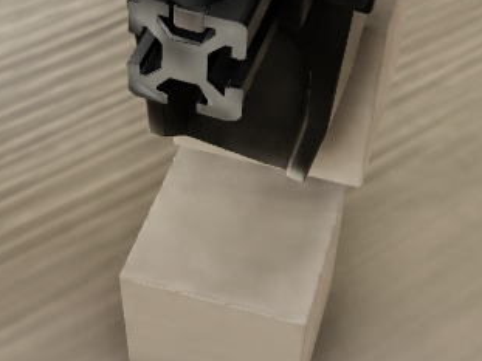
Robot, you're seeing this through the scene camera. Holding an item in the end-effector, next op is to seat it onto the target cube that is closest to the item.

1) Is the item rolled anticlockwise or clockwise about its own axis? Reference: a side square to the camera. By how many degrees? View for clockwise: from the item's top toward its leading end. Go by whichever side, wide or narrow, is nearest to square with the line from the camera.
clockwise, 12°

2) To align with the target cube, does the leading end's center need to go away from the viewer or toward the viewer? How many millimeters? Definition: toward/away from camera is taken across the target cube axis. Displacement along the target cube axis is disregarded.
toward, 15.9 mm

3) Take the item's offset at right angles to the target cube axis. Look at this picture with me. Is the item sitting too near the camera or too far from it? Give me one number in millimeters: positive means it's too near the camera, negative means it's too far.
-15.9 mm

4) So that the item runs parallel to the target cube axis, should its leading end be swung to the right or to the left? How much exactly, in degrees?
0°

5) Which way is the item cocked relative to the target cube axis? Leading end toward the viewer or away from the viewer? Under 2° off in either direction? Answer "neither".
neither

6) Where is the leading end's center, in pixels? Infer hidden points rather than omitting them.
[289, 104]

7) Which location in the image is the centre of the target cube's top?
[238, 226]

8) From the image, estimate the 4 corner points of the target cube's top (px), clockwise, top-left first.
[179, 143], [348, 181], [307, 325], [117, 276]

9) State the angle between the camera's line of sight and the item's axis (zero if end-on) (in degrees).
48°

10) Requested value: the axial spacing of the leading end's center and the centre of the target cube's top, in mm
11.5 mm

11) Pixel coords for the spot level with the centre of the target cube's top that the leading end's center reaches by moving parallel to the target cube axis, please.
[285, 155]
